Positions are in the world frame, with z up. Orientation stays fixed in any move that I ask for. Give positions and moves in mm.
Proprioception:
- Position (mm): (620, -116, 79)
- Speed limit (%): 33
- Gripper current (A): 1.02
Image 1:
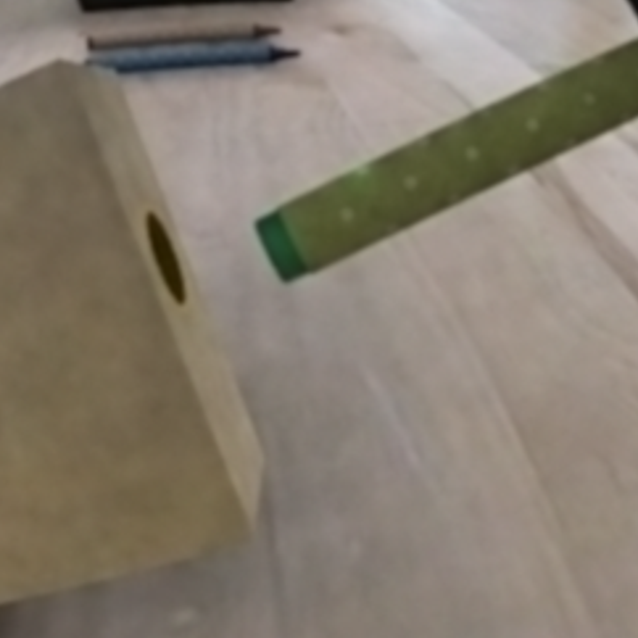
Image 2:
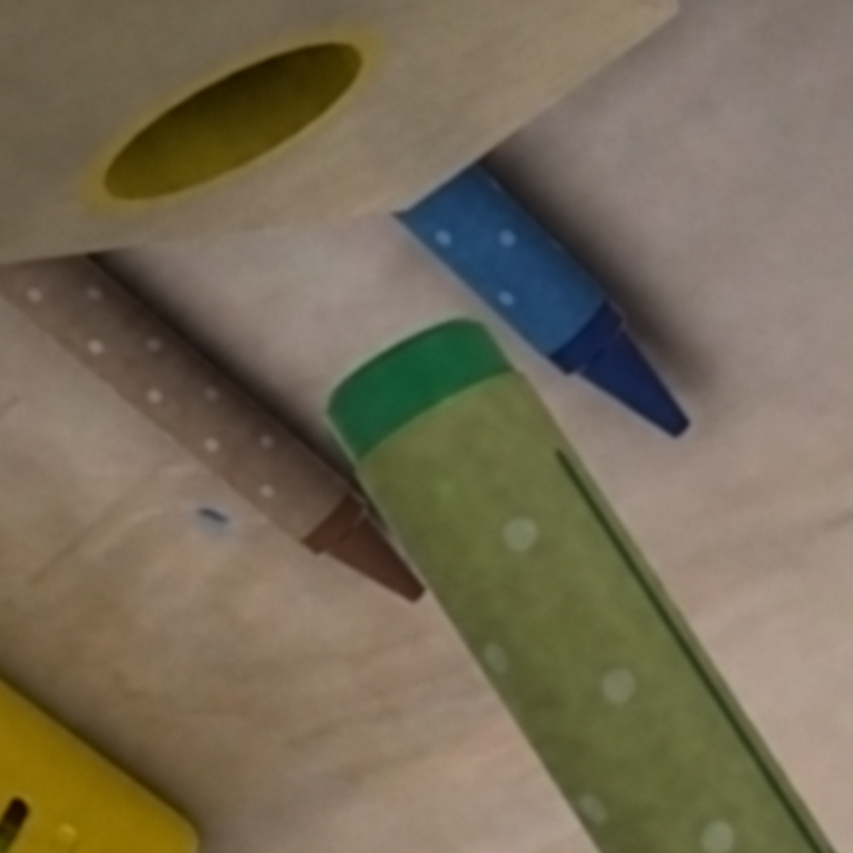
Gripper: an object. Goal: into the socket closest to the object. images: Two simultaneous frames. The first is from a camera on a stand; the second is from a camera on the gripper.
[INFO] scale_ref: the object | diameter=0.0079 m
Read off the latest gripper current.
1.02 A
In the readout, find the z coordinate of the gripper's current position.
79 mm
